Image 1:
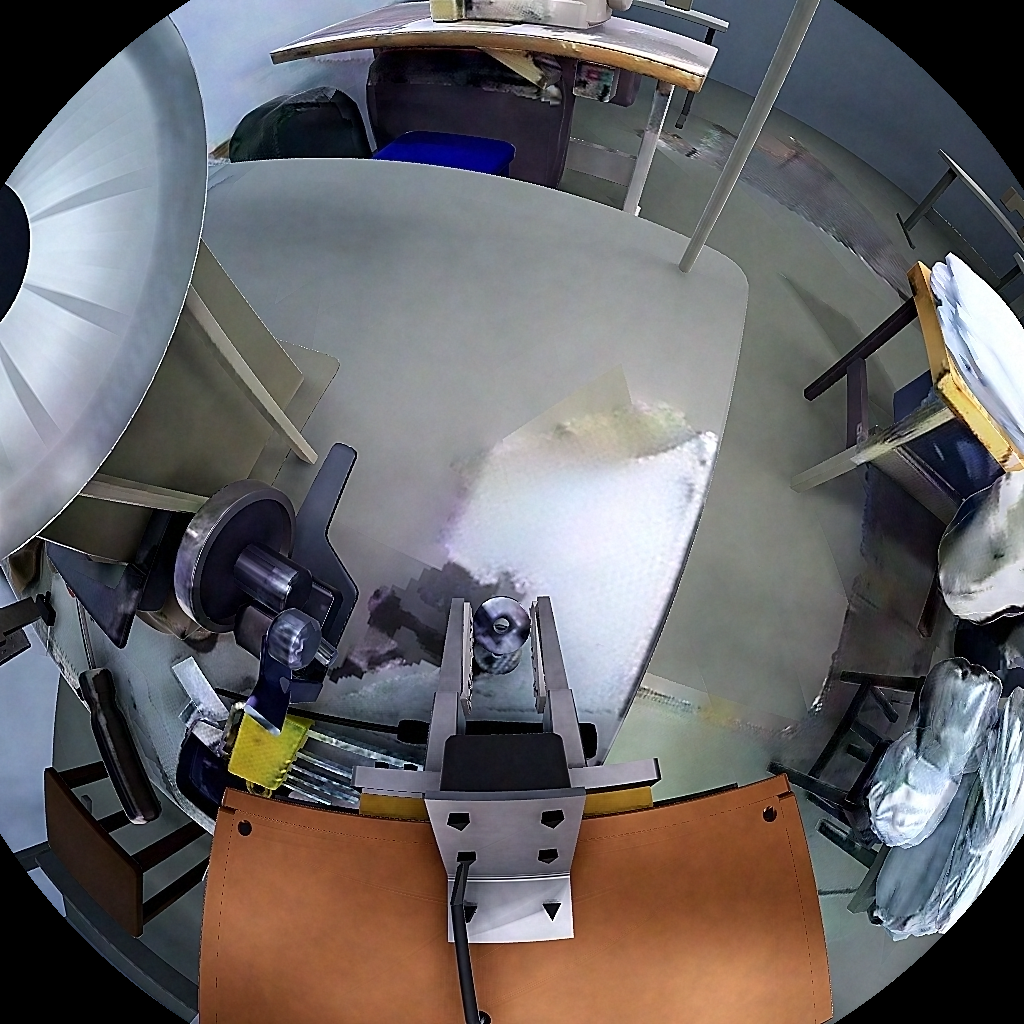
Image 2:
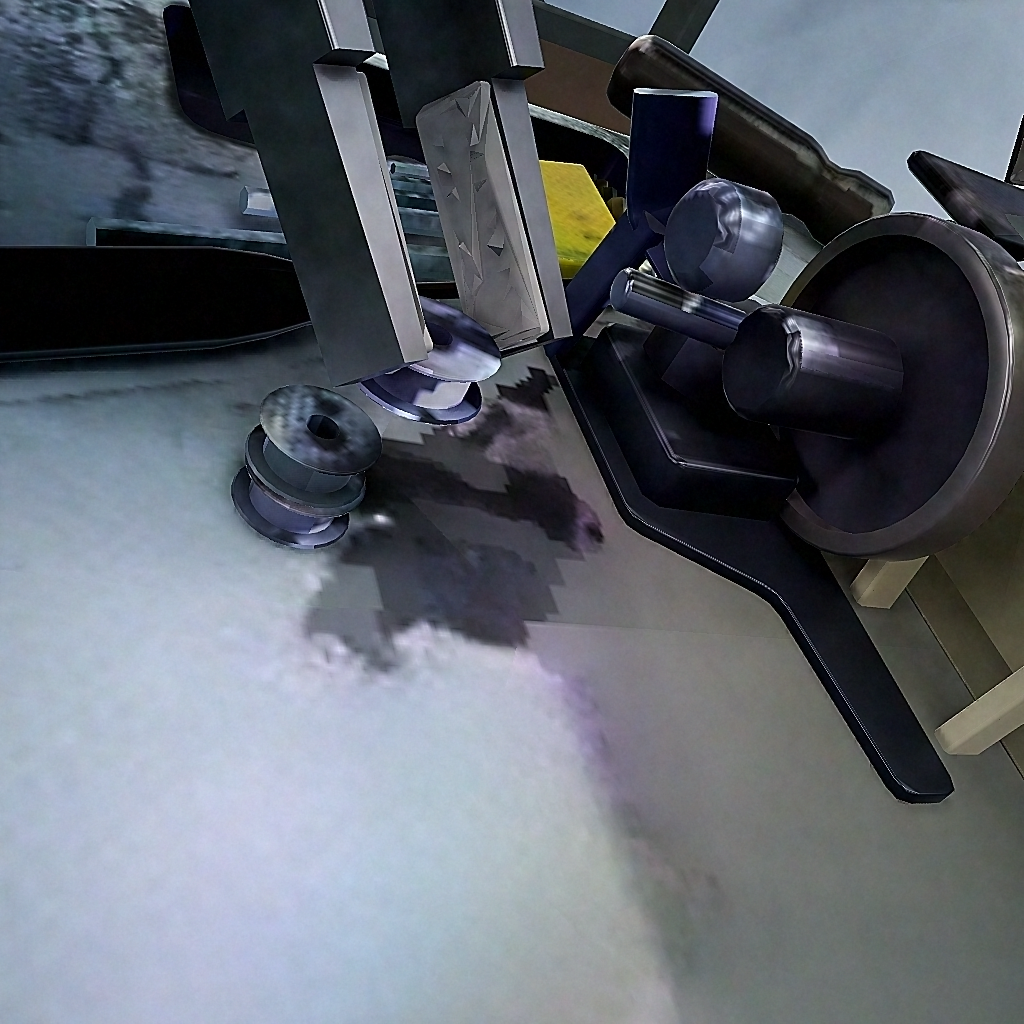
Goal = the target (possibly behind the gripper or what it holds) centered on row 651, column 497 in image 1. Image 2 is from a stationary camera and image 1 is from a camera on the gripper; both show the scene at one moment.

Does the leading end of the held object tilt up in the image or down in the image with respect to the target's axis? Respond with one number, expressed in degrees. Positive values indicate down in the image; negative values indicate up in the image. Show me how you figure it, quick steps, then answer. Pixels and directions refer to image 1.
Leading end at (501, 623)
10 mm back along its center line: (501, 626)
If it were straight, that would be at (501, 624)
The difference has a component of 2.4 px down in the image
At about 2.64 px/mm, that's 2.4 / 2.64 = 0.9 mm
Its back end leans asin(0.9 / 10) = 5° that way, so its leading end points up in the image
Answer: -5
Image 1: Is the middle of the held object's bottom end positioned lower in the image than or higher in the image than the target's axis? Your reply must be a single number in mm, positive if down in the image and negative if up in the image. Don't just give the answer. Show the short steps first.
Leading end at (501, 623), target at (497, 651)
Gap along the axis ≈ 23.2 mm
Pushed straight on, it lands at (501, 621)
Its miss has a component of 30.5 px up in the image
Scale that way ≈ 2.18 px/mm
Offset = 30.5 / 2.18 = 14.0 mm
Answer: -14.0
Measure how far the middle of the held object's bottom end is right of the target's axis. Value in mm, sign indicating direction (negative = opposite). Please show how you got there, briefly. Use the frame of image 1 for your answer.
Leading end at (501, 623), target at (497, 651)
Gap along the axis ≈ 23.2 mm
Pushed straight on, it lands at (501, 621)
Its miss has a component of 3.5 px right
Scale that way ≈ 2.21 px/mm
Offset = 3.5 / 2.21 = 1.6 mm
Answer: 1.6
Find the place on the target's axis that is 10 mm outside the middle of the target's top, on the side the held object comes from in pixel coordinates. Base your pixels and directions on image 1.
(497, 654)
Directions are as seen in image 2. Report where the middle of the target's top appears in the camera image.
(323, 426)
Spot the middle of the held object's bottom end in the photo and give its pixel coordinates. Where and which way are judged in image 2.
(414, 381)
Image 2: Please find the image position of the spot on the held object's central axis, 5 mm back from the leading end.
(425, 355)
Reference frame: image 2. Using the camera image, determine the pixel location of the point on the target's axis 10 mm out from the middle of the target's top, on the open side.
(343, 383)
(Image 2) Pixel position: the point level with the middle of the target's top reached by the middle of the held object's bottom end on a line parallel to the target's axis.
(360, 486)
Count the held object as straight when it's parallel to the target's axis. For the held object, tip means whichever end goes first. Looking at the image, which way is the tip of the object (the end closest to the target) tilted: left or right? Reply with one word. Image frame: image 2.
right
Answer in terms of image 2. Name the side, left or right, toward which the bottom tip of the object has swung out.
right
